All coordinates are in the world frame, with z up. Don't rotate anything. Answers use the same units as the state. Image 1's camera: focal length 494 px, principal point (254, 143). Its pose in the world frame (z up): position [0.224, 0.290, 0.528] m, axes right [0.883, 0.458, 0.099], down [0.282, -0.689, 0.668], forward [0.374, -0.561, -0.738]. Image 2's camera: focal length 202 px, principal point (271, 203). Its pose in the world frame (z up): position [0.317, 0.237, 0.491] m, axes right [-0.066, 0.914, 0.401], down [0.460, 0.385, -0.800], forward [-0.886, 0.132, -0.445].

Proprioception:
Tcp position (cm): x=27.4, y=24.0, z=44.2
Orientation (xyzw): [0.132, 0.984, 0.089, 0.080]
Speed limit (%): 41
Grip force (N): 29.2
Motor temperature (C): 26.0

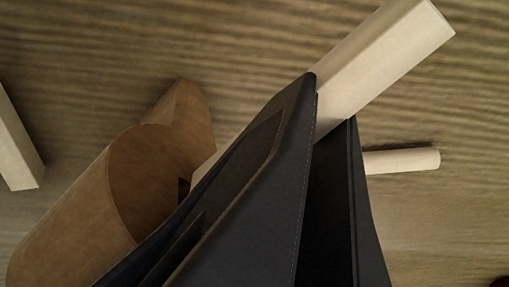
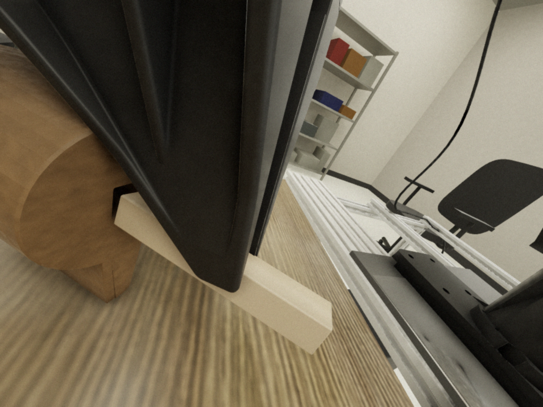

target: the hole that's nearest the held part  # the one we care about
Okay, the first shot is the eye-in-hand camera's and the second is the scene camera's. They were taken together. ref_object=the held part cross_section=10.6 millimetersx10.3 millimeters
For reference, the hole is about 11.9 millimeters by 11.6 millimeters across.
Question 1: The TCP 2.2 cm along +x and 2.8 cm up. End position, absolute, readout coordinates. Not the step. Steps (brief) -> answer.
Now at x=27.4, y=24.0, z=44.2
Move by x=2.2, y=0.0, z=2.8
x: 27.4 + 2.2 = 29.6
y: 24.0 + 0.0 = 24.0
z: 44.2 + 2.8 = 47.0
Answer: x=29.6, y=24.0, z=47.0
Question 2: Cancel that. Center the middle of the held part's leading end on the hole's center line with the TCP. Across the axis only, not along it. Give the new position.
x=27.3, y=24.0, z=44.3
